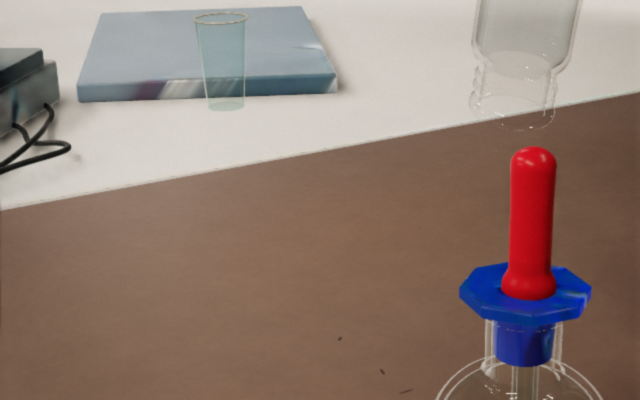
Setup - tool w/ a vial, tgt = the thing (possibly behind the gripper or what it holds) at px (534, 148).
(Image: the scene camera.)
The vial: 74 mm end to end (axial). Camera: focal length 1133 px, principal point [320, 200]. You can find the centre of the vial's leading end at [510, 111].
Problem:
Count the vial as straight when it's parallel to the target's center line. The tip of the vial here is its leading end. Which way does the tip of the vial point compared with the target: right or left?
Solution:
Left

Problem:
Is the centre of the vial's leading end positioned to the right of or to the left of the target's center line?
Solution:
Left

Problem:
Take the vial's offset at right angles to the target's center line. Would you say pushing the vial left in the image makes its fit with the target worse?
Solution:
Yes

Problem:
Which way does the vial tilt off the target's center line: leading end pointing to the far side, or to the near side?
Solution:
Far side

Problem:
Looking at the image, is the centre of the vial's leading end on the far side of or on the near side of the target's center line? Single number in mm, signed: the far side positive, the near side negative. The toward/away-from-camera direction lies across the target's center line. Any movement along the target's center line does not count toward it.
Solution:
-2.8

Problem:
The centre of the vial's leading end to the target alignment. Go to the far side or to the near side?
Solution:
Far side
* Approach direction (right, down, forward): [0.03, 0.94, 0.35]
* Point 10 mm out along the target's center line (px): [535, 113]
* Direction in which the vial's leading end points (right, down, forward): [-0.07, 0.85, 0.53]

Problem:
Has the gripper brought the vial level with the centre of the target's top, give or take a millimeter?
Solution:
No
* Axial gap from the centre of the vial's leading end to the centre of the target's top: 11.1 mm
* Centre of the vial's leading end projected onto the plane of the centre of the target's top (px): [509, 150]
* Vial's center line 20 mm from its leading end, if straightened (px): [512, 39]
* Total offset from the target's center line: 7.3 mm
